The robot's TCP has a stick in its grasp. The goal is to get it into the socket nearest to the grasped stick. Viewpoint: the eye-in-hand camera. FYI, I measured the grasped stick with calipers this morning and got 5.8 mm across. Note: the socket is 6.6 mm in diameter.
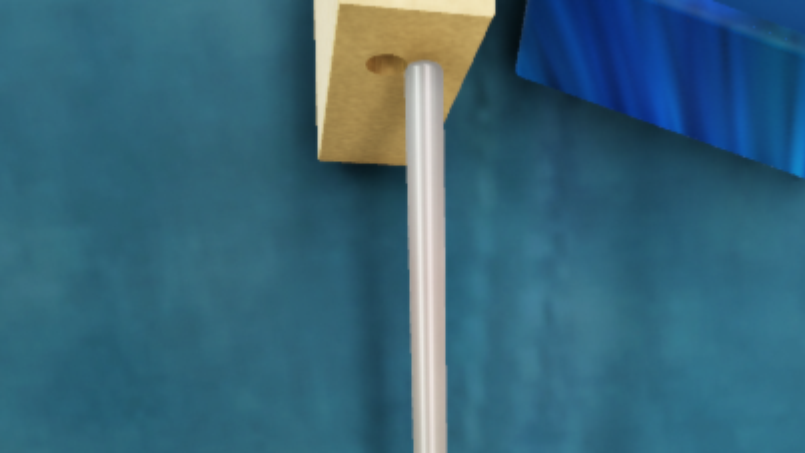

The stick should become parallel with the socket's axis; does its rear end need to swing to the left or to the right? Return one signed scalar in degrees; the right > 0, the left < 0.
-1
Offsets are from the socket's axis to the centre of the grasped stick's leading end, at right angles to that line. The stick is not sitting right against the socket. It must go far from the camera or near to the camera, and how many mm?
Far from the camera, by 4 mm.
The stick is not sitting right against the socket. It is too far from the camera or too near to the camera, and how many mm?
Too near to the camera, by 4 mm.
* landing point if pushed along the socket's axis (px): (423, 51)
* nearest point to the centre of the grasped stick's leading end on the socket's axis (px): (386, 78)
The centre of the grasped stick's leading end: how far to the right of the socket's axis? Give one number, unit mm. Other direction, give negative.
6
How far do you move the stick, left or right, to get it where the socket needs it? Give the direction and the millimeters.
6 mm left
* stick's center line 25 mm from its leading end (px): (426, 240)
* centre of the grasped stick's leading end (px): (423, 65)
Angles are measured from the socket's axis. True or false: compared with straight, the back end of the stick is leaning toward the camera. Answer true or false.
false
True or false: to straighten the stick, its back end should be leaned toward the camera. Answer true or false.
true
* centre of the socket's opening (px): (386, 65)
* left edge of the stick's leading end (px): (404, 65)
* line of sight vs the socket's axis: 65°
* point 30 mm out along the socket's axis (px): (389, 262)
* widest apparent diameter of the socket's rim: 43 px
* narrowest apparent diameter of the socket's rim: 21 px
